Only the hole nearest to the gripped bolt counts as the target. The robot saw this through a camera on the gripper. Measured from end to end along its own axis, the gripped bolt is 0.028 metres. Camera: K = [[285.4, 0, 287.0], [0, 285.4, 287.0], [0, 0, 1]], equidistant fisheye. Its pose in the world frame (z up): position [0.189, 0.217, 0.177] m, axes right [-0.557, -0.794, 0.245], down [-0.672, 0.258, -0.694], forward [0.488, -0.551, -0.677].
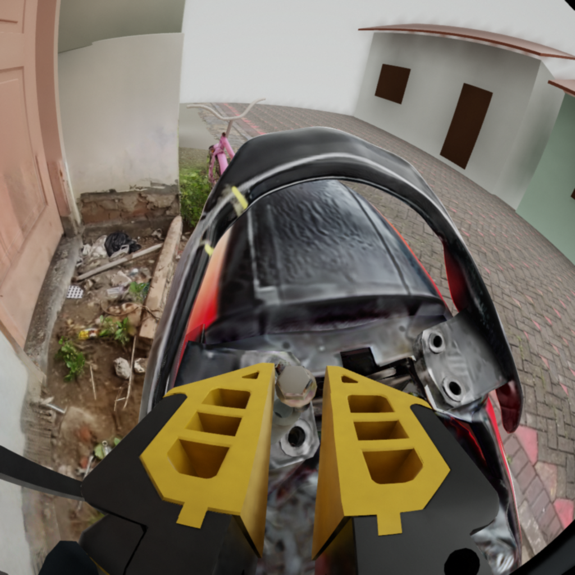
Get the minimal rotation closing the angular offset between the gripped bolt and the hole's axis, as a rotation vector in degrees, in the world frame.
[21, -6, 0]
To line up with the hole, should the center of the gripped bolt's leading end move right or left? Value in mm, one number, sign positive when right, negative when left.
-6.9
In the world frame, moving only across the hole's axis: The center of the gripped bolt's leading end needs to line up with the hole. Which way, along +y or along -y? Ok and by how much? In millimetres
+y, 6.4 mm
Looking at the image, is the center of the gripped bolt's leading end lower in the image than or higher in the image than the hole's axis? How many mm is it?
higher, 1.2 mm
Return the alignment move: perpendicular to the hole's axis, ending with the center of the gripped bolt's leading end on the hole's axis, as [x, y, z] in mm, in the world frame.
[3.0, 6.4, 0.0]
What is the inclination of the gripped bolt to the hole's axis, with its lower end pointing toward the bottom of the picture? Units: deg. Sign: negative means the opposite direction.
-6
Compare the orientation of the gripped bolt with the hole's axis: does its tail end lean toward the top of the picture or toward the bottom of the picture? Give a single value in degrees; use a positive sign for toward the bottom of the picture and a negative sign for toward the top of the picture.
6
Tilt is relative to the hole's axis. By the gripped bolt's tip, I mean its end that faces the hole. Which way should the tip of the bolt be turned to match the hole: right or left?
Left
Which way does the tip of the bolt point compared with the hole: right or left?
Right
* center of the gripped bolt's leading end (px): (301, 404)
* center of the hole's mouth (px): (282, 407)
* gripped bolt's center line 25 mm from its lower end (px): (295, 383)
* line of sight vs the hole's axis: 25°
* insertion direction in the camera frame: [-0.24, 0.69, 0.68]
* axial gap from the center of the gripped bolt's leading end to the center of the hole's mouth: 1.9 mm
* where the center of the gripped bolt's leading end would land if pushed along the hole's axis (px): (299, 406)
